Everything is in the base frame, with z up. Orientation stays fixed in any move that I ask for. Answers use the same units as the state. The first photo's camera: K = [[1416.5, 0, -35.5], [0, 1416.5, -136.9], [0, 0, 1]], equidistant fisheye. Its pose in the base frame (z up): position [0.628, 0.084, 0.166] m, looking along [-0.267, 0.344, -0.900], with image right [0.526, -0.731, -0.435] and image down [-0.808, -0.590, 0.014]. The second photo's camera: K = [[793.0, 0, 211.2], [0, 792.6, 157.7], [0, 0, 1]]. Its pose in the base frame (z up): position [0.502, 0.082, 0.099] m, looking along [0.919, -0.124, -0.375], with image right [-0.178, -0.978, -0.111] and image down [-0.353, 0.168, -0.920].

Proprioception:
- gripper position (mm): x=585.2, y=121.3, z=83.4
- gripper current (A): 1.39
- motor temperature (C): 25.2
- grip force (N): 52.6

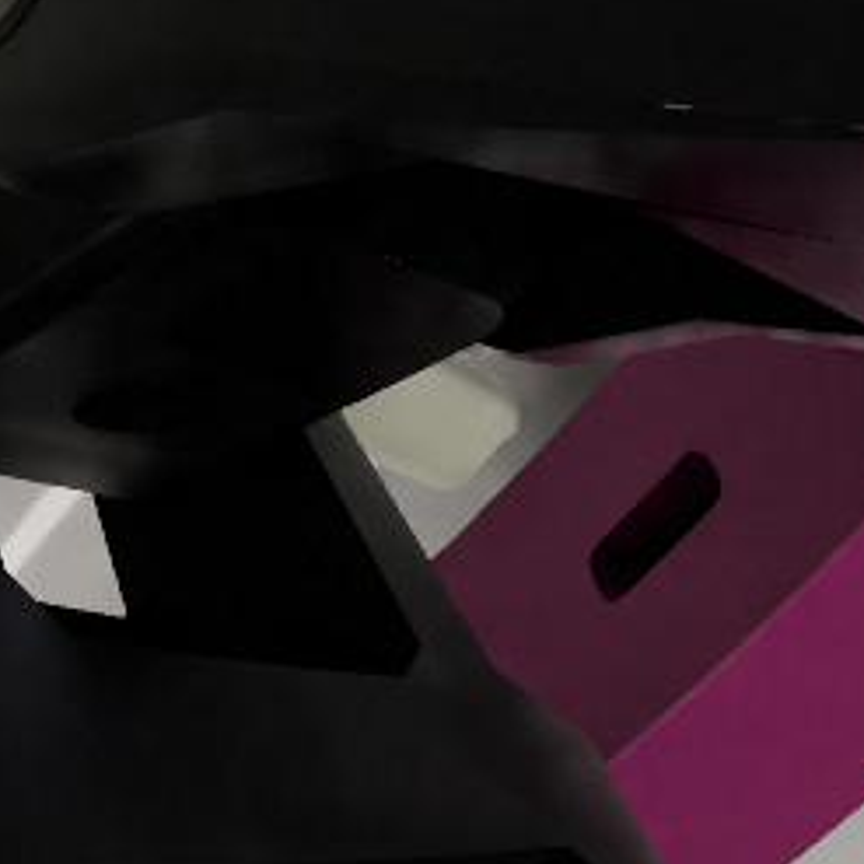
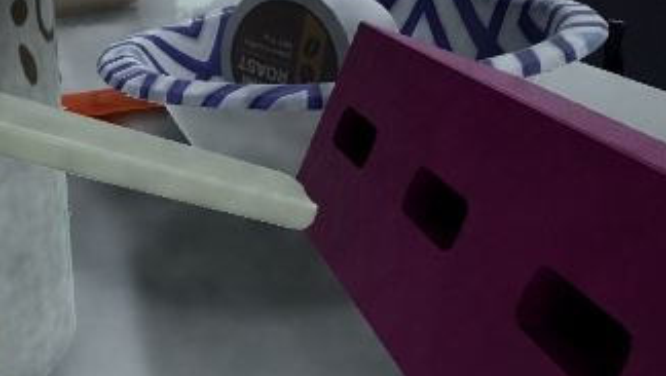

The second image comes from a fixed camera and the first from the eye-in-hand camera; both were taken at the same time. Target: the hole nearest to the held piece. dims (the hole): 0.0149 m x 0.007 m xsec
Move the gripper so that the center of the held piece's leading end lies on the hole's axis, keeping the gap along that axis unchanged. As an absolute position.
x=587.1, y=119.6, z=86.7
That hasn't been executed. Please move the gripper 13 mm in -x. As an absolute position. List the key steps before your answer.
Now at x=585.2, y=121.3, z=83.4
Move by x=-13.0, y=0.0, z=0.0
x: 585.2 - 13.0 = 572.2
y: 121.3 + 0.0 = 121.3
z: 83.4 + 0.0 = 83.4
=> x=572.2, y=121.3, z=83.4
